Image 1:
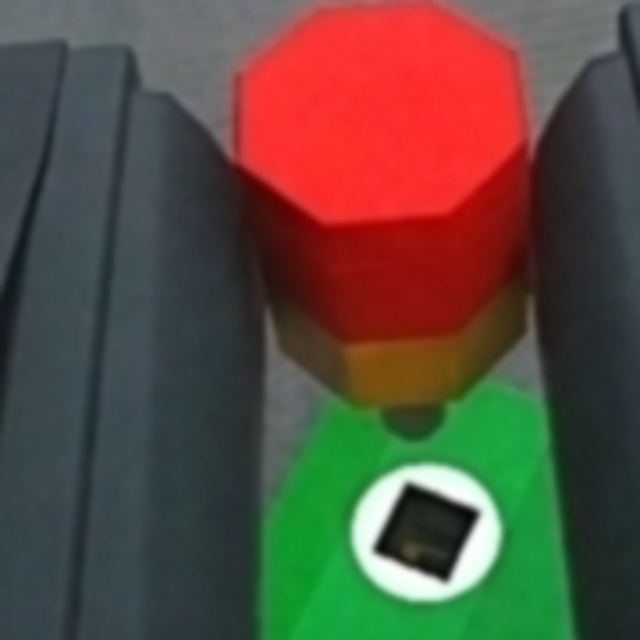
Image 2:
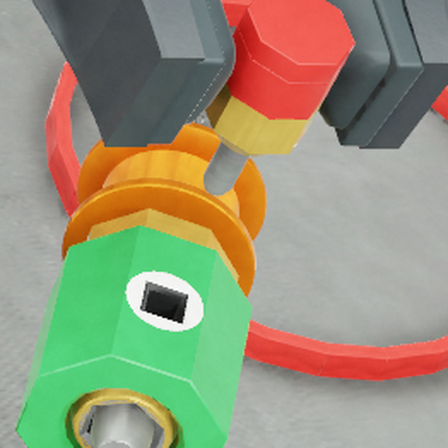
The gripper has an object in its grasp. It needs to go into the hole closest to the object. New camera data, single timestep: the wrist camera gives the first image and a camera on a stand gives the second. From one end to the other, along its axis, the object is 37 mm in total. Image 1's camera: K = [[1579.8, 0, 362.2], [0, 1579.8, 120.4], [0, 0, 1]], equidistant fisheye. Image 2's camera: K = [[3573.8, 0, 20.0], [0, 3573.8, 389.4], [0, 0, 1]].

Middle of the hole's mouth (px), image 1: (426, 531)
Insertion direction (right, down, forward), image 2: [-0.28, 0.66, 0.70]
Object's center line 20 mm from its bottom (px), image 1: (398, 274)
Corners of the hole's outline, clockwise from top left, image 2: (148, 280), (187, 294), (181, 321), (142, 308)
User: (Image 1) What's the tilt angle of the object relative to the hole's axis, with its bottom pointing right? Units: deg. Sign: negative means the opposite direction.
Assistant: 1
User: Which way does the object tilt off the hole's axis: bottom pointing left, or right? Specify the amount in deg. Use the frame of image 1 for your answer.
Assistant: Right, 1°
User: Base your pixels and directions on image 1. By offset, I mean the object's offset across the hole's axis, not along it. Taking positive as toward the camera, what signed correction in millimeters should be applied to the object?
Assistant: -0.8 mm
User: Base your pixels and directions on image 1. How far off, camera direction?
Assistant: 0.8 mm too close to the camera.
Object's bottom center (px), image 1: (414, 422)
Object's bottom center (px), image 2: (214, 188)
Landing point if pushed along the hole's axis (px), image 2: (164, 297)
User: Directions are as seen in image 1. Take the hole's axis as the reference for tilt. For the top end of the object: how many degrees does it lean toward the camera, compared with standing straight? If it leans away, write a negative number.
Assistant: -4°
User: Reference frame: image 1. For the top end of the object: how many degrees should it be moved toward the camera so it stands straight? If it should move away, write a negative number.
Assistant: +4°
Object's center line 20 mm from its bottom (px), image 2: (260, 102)
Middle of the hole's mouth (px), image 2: (164, 301)
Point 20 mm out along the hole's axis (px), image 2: (203, 214)
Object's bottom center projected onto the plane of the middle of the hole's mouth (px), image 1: (423, 539)
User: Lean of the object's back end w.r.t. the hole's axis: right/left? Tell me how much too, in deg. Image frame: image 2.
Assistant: Right, 3°
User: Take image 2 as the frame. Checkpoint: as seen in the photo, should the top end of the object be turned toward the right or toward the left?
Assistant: left
